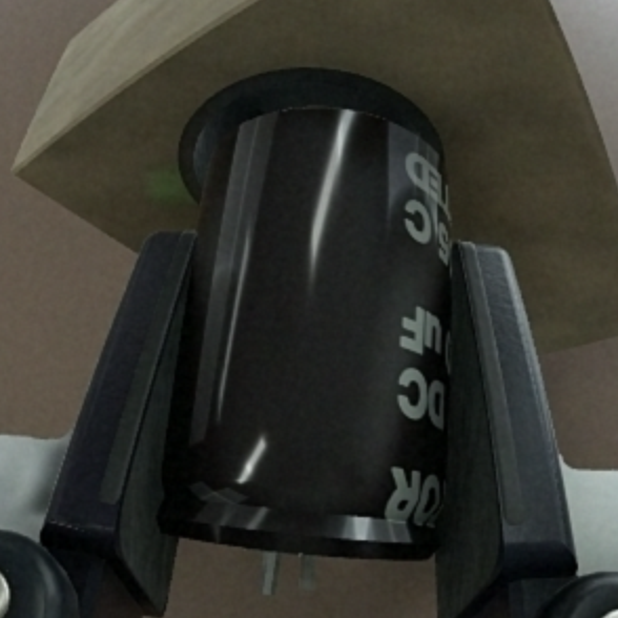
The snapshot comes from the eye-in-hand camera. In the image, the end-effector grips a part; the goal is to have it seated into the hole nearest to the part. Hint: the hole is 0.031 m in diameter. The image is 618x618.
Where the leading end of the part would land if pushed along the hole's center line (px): (329, 161)

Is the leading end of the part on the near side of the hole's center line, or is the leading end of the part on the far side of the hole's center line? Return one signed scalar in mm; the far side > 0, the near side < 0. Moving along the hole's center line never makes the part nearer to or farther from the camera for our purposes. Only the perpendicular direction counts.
-2

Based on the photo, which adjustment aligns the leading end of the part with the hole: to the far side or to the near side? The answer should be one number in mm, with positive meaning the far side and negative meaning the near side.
2
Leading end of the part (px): (328, 180)
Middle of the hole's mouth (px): (310, 172)
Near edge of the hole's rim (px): (311, 82)
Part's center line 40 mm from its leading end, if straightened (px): (321, 508)
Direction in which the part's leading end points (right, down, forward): [0.10, -0.93, 0.36]

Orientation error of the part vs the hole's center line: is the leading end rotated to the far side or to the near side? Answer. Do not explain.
Near side
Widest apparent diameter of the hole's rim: 234 px
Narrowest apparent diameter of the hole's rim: 157 px
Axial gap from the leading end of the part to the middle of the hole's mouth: 3 mm
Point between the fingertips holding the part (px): (323, 296)
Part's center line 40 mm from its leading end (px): (295, 511)
